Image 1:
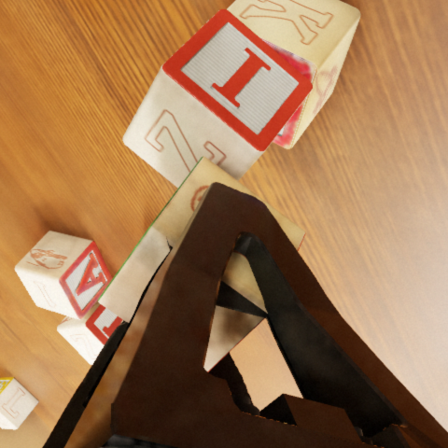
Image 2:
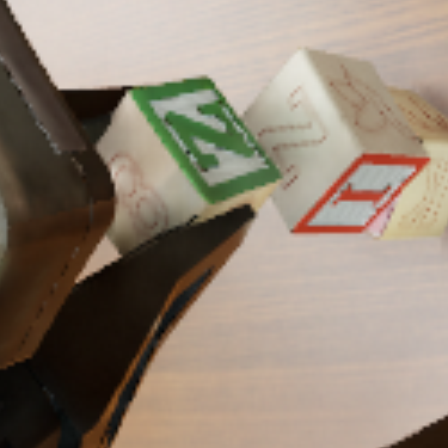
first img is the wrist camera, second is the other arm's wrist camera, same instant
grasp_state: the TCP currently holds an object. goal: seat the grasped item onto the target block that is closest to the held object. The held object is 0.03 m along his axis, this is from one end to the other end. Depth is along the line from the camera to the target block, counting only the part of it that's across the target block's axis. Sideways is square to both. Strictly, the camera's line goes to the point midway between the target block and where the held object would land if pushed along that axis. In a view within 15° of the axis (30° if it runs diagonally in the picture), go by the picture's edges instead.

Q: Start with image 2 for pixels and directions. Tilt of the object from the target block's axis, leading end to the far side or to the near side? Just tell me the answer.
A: Far side
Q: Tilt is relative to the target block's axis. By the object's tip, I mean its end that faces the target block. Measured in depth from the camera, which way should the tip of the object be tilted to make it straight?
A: Toward the camera
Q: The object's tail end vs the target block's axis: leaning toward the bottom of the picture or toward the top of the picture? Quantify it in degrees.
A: Down, 12.0°
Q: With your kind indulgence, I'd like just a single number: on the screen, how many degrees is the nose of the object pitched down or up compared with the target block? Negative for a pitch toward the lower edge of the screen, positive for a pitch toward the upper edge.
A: +12.0°
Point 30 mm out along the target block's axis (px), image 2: [203, 131]
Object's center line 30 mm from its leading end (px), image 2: [135, 192]
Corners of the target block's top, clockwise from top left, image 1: [159, 67], [262, 153], [208, 214], [119, 141]
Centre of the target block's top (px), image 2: [292, 140]
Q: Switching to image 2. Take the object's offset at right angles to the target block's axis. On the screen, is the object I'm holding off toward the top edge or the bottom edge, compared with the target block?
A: bottom
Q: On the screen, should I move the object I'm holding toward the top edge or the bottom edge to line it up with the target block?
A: top
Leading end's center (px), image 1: [225, 229]
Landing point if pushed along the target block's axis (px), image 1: [236, 213]
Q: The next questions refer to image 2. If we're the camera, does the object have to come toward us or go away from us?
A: toward us
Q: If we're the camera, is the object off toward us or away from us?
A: away from us
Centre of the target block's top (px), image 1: [186, 147]
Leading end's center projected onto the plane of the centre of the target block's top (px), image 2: [232, 169]
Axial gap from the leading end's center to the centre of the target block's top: 6.1 mm
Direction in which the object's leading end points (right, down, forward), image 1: [0.33, -0.59, 0.74]
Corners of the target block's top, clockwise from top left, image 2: [299, 45], [362, 153], [288, 236], [229, 127]
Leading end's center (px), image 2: [215, 168]
